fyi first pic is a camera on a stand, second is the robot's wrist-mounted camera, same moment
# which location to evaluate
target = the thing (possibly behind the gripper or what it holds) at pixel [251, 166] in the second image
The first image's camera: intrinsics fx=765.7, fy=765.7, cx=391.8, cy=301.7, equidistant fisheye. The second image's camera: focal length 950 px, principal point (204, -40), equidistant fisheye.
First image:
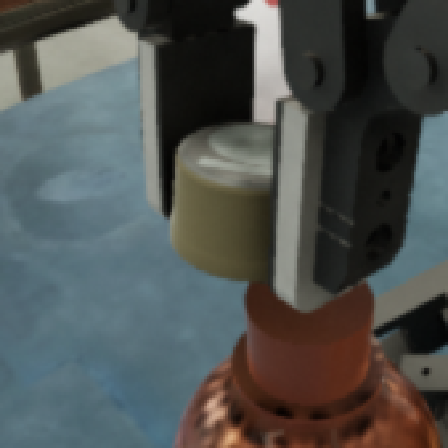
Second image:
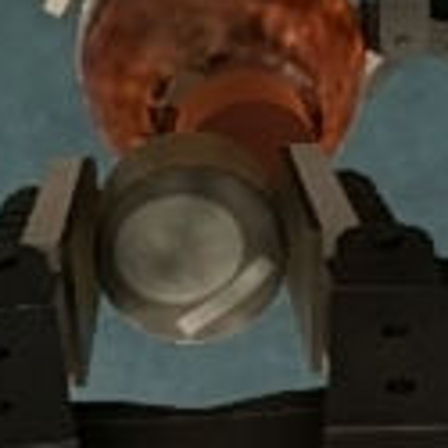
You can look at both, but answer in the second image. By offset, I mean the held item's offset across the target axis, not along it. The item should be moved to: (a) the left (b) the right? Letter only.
b
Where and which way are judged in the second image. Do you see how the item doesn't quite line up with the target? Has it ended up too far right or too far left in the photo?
It's ended up too far left.
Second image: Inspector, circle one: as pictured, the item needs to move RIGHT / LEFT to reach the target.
Right
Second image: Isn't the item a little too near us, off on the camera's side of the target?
No
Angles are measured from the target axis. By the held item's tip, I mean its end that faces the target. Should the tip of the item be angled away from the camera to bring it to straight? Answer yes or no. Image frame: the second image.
no
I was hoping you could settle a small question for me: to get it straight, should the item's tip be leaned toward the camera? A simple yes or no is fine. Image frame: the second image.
Yes
